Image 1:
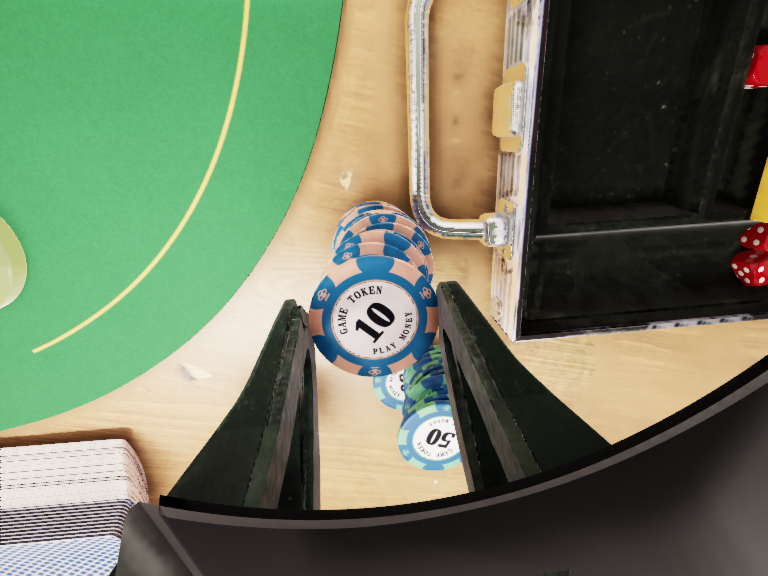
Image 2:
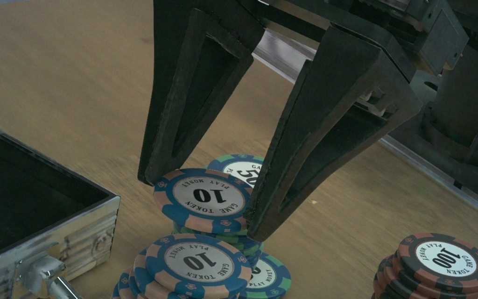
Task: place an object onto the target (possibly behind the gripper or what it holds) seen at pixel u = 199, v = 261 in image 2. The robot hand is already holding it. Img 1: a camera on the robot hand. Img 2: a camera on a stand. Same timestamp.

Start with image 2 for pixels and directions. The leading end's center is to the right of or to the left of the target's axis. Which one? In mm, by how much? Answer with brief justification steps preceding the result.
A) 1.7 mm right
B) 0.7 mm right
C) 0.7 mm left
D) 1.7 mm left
Leading end at (207, 203), target at (199, 261)
Gap along the axis ≈ 26.9 mm
Pushed straight on, it lands at (193, 265)
Its miss has a component of 4.6 px to the left
Scale that way ≈ 2.7 px/mm
Offset = 4.6 / 2.7 = 1.7 mm
Final answer: D
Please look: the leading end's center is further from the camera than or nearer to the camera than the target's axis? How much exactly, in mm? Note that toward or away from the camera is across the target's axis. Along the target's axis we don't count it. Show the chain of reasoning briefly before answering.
Image 2: leading end at (207, 203), target at (199, 261)
Image 1: leading end at (374, 316), target at (371, 295)
Let g be the gap along the axis, d the offset away from image 2's camera, and s the offset to the right in image 2
s ≈ -1.7 mm
In image 2 it looks 20.9 mm out along the axis: 0.85 g + 0.53 d = 20.9
In image 1 it looks 6.8 mm out along the axis: 0.39 g + 0.83 d + 0.41 s = 6.8
Solving: g = 26.8 mm, d = -3.6 mm
Final answer: nearer, 3.6 mm
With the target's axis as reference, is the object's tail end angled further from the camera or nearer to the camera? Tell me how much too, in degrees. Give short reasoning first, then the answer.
If it were straight, the object would be seen about 60° from end-on
It's seen about 59° from end-on
Its tail end leans 60 - 59 = 1° nearer to the camera, so its leading end points further from the camera
Final answer: nearer, 1°
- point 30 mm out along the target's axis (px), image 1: (376, 332)
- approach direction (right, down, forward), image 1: [-0.08, -0.36, 0.93]
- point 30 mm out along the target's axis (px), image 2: (214, 192)
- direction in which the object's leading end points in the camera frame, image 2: [-0.18, 0.86, 0.48]
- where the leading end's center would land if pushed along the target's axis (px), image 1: (370, 285)
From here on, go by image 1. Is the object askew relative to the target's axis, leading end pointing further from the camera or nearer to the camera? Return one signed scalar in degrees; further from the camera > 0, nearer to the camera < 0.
1
